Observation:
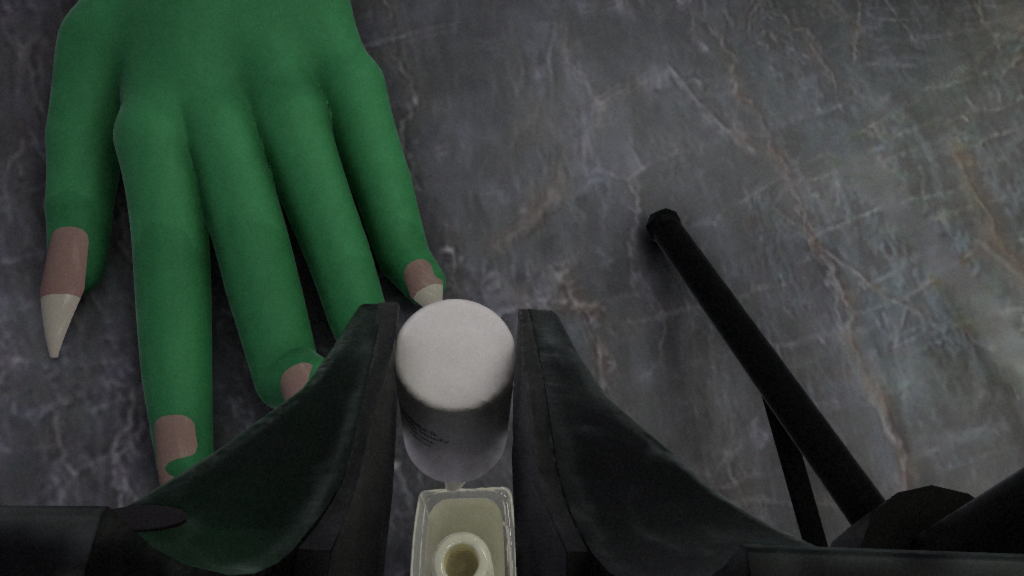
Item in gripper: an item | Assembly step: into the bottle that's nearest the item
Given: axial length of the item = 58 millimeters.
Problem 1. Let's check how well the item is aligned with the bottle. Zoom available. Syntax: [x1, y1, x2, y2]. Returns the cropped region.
[360, 396, 540, 576]
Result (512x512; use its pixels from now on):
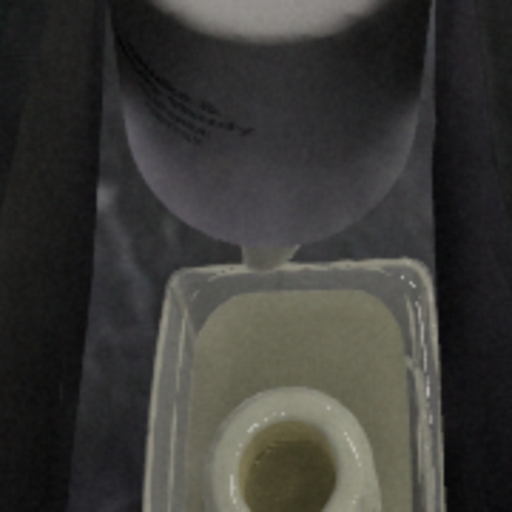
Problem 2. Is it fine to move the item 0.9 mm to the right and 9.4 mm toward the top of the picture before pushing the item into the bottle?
No. That move goes the wrong way. Move the item 0.9 mm to the right and 9.4 mm toward the bottom of the picture. Then slide it straight in.
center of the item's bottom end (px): (273, 253)
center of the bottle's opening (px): (288, 472)
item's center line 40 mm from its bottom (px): (270, 20)
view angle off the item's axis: 16 degrees
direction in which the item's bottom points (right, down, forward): [-0.04, 0.45, 0.89]
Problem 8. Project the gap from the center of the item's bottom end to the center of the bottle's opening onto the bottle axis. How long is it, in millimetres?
Can't tell exactly when looking along the axis: about 9 to 31 mm. A side view would settle it.
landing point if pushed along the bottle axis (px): (278, 329)
